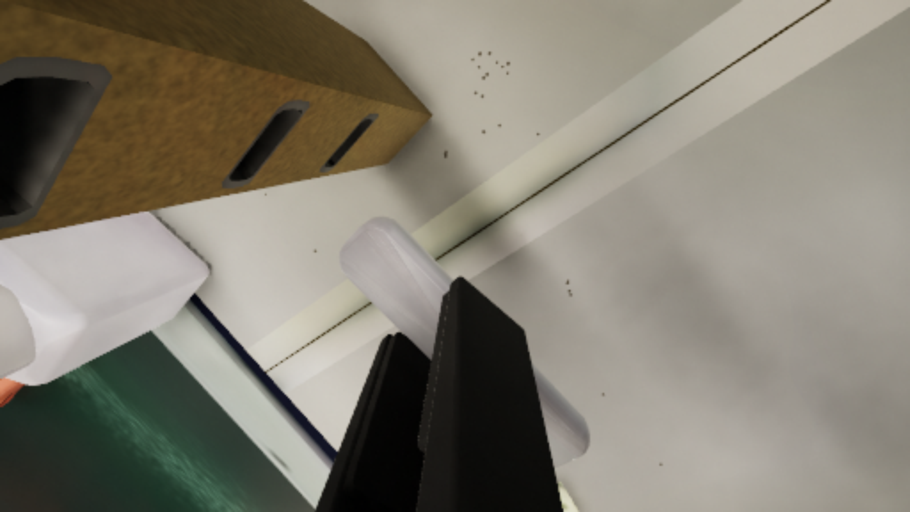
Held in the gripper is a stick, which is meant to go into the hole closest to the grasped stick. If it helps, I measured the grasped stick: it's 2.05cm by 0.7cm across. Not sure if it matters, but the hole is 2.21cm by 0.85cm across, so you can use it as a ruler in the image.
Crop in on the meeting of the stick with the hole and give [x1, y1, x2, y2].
[170, 90, 480, 400]
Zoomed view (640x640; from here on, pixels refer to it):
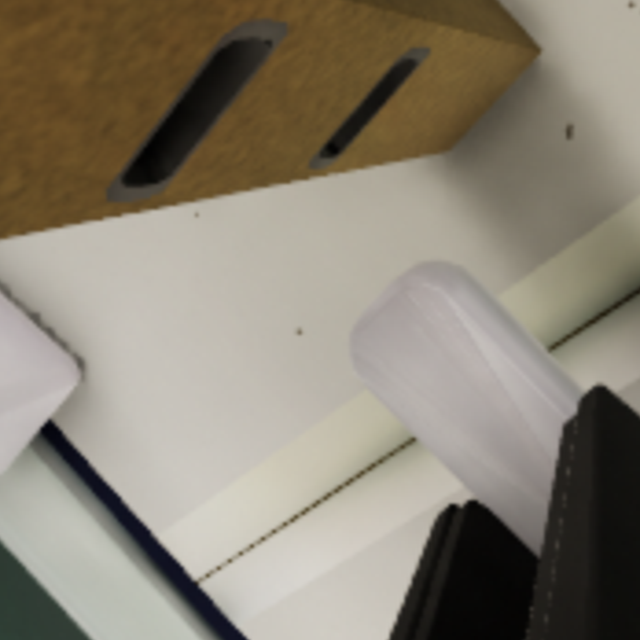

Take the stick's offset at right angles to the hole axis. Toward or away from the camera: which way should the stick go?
Toward the camera

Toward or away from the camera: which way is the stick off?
Away from the camera

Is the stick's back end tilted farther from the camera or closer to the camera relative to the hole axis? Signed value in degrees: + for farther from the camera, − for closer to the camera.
1

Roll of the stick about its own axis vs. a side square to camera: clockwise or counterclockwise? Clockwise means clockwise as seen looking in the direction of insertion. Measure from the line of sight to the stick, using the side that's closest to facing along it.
Counterclockwise

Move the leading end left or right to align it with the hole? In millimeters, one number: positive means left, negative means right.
1

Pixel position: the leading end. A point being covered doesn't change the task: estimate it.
(380, 293)

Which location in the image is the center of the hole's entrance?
(194, 115)

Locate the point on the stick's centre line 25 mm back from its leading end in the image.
(518, 435)

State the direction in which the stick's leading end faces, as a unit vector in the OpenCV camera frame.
[-0.68, -0.72, -0.12]

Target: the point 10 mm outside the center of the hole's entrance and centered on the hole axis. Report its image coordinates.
(263, 185)

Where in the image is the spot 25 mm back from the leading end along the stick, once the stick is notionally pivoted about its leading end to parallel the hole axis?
(518, 435)

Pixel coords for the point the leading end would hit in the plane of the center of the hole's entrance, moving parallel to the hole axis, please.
(231, 140)

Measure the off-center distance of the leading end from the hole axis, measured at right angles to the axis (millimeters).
12 mm
